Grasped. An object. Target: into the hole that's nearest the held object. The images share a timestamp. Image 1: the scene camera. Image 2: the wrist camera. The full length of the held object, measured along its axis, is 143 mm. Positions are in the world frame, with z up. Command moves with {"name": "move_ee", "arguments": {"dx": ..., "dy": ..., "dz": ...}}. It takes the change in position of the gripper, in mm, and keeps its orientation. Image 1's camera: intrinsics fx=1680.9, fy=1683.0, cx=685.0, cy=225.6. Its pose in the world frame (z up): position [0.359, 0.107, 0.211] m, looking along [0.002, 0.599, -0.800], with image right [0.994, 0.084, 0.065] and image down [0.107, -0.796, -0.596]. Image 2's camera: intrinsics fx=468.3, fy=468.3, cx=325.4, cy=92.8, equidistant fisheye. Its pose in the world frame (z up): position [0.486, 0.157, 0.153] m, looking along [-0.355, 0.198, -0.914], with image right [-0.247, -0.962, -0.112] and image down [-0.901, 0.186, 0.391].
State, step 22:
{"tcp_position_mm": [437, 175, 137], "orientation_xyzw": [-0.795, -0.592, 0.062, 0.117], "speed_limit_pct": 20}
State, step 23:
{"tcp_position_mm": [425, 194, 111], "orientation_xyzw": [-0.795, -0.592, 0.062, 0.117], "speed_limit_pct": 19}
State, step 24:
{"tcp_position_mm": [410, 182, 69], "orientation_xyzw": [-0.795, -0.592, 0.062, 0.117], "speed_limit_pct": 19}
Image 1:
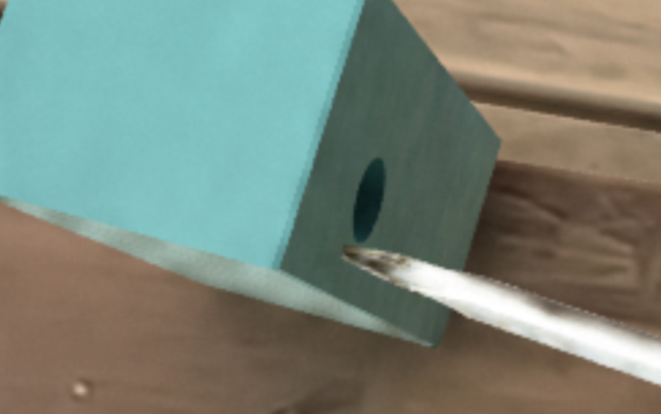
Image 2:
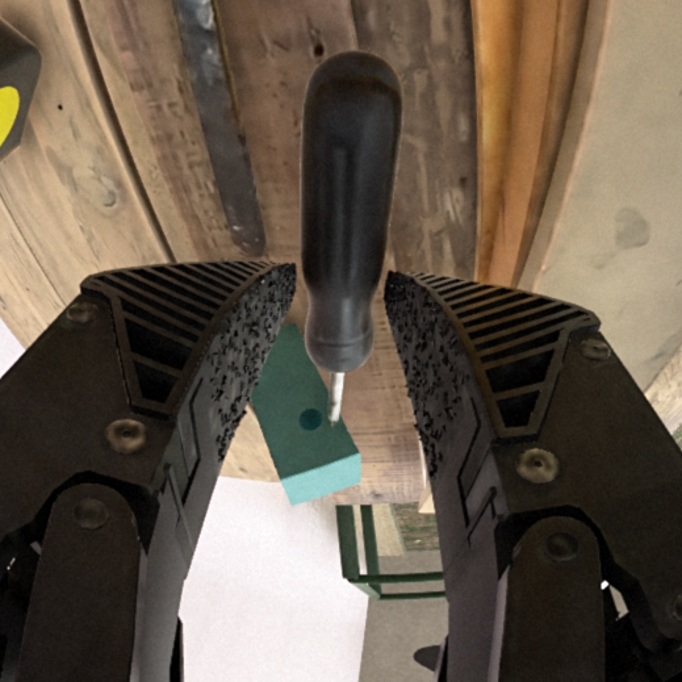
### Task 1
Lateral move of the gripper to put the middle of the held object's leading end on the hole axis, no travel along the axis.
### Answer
{"name": "move_ee", "arguments": {"dx": 2, "dy": 9, "dz": -3}}
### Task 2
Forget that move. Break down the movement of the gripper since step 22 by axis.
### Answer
[-27, 7, -68]
